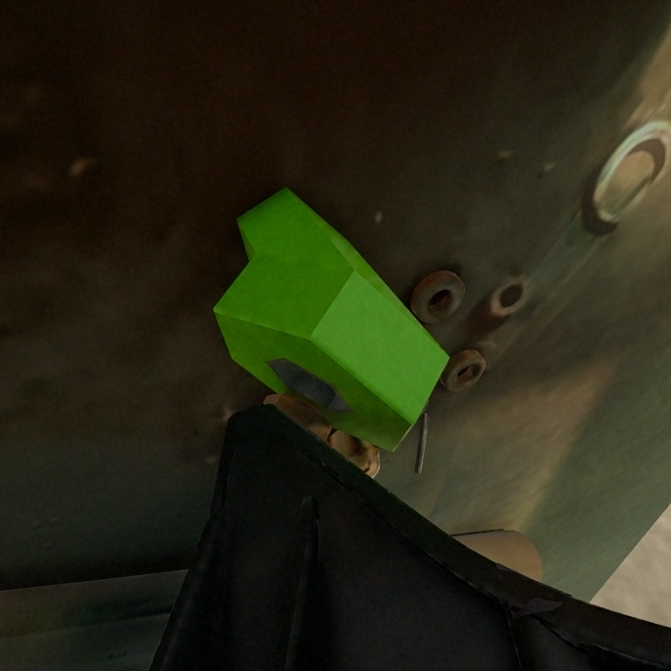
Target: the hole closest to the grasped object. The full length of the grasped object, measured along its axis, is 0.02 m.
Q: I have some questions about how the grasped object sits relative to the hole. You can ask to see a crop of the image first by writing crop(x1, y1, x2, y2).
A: crop(230, 310, 380, 460)
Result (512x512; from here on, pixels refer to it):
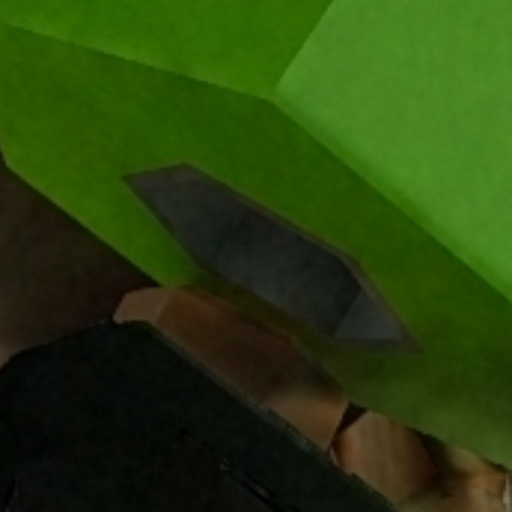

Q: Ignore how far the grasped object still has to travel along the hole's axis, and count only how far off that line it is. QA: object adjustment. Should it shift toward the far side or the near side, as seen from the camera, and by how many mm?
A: Near side, 13 mm

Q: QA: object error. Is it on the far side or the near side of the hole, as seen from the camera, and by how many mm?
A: Far side, 13 mm

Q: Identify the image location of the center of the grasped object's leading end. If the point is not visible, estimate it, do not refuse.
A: (242, 336)

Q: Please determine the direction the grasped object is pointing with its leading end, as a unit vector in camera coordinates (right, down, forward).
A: [0.43, -0.82, 0.38]

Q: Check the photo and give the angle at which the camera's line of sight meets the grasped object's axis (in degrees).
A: 76°

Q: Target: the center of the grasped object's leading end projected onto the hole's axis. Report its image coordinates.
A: (251, 292)

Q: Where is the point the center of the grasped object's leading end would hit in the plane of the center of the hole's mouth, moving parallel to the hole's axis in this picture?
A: (259, 309)
